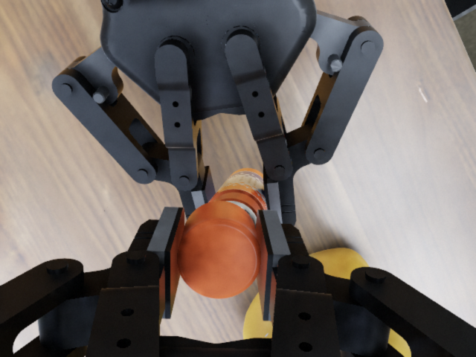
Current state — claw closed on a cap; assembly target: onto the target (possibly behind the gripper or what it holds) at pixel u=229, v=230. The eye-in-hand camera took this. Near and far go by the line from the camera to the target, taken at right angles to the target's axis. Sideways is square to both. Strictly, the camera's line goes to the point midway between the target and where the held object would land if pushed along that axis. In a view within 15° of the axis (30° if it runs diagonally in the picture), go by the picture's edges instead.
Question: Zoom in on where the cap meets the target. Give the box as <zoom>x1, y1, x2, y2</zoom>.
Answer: <zoom>160, 170, 290, 300</zoom>
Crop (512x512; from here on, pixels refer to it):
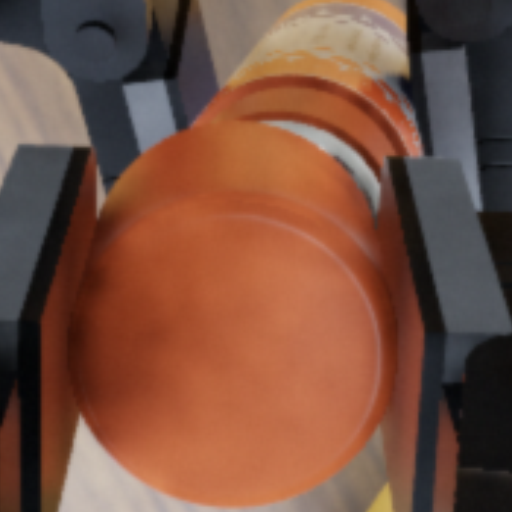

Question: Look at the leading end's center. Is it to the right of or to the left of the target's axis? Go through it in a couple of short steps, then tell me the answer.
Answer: Leading end at [235, 260], target at [275, 237]
Gap along the axis ≈ 9.5 mm
Pushed straight on, it lands at [249, 235]
Its miss has a component of 24.2 px to the left
Scale that way ≈ 9.97 px/mm
Offset = 24.2 / 9.97 = 2.4 mm
Answer: Left

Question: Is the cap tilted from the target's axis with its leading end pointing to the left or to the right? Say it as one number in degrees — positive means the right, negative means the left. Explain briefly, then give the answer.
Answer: Leading end at [235, 260]
20 mm back along its center line: [234, 338]
If it were straight, that would be at [201, 325]
The difference has a component of 34.8 px to the right
At about 11.99 px/mm, that's 34.8 / 11.99 = 2.9 mm
Its rear end leans asin(2.9 / 20) = 8° that way, so its leading end points to the left
Answer: -8
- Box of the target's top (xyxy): [164, 125, 387, 346]
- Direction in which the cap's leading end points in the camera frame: [-0.03, -0.19, 0.98]
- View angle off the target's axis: 16 deg
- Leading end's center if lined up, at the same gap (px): [263, 263]
